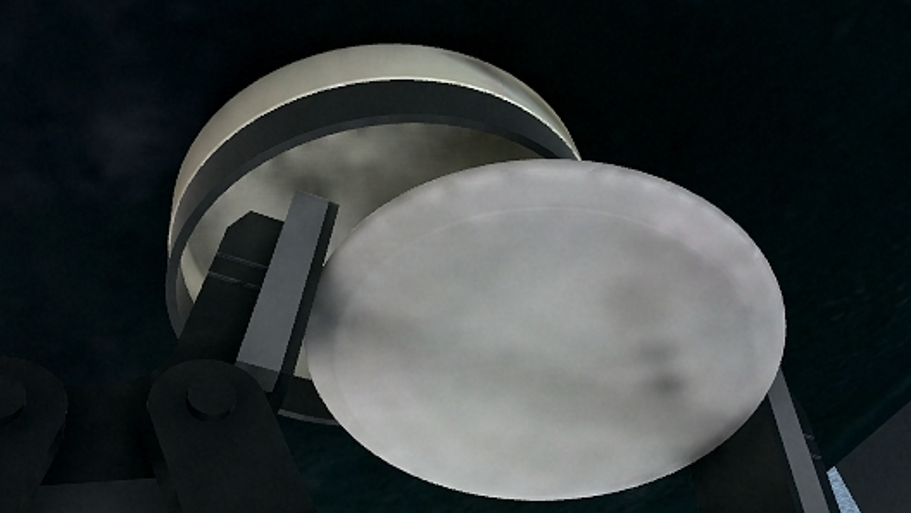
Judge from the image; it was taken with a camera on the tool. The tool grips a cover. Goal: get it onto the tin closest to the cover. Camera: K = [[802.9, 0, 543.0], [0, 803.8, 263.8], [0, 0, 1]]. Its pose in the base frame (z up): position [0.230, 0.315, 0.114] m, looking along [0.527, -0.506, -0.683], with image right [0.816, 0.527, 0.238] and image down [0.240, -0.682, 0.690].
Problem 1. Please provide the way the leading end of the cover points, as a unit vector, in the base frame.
[0.23, 0.05, -0.97]
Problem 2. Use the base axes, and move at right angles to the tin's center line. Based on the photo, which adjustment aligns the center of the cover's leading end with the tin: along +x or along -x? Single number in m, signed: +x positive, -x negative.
-0.0166
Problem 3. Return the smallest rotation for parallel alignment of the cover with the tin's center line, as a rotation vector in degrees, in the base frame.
[-3, 13, 0]
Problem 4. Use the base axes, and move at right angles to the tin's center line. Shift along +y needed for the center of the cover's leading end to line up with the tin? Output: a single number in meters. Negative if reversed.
-0.0117
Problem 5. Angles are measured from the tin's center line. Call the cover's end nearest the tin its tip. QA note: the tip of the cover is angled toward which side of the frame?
Right
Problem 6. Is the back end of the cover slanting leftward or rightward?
It slants leftward.
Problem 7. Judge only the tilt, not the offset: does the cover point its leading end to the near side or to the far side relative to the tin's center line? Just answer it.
far side
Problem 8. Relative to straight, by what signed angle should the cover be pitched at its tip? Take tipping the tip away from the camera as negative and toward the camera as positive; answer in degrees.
+6.0°
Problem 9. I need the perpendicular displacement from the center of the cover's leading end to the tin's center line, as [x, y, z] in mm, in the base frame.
[-16.6, -11.7, 0.0]
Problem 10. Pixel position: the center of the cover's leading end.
(545, 354)
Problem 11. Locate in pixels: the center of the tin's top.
(403, 297)
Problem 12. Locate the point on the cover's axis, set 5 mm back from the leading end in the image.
(546, 378)
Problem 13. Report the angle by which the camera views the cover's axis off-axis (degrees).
46.9°
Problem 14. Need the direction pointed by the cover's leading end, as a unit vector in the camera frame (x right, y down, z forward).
[-0.02, -0.65, 0.76]
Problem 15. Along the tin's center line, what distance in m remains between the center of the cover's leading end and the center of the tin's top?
0.0181 m
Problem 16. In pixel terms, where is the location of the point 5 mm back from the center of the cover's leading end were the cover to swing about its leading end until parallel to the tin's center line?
(553, 379)
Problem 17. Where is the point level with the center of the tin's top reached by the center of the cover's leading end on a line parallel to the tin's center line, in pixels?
(520, 273)
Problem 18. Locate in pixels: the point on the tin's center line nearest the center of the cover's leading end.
(417, 382)
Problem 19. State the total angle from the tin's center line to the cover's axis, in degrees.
13.4°
